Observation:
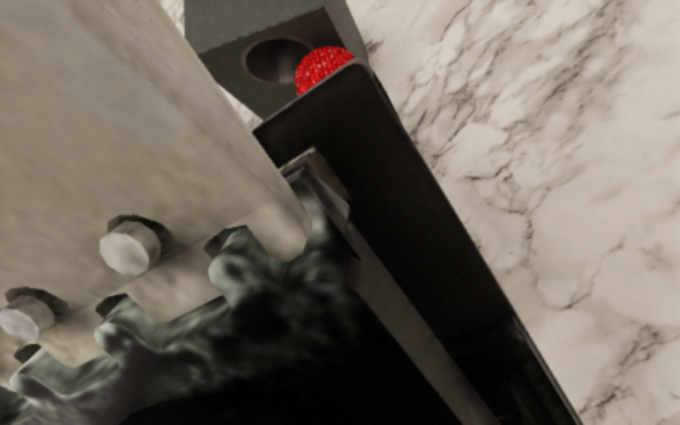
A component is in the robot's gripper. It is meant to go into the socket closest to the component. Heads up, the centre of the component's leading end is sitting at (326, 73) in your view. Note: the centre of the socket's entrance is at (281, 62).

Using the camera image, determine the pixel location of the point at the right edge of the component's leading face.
(357, 69)
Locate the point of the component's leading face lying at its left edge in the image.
(295, 78)
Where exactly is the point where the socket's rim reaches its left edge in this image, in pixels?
(246, 65)
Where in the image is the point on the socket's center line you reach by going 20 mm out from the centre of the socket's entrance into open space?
(283, 91)
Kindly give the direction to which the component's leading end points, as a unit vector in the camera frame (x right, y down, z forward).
[-0.20, -0.83, 0.51]
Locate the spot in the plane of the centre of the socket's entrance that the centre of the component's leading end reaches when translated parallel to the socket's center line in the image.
(324, 56)
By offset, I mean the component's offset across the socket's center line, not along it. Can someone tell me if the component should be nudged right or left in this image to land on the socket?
It should be nudged left.
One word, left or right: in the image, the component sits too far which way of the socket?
right
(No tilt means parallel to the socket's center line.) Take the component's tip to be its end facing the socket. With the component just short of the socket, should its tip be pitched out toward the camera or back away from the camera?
Out toward the camera
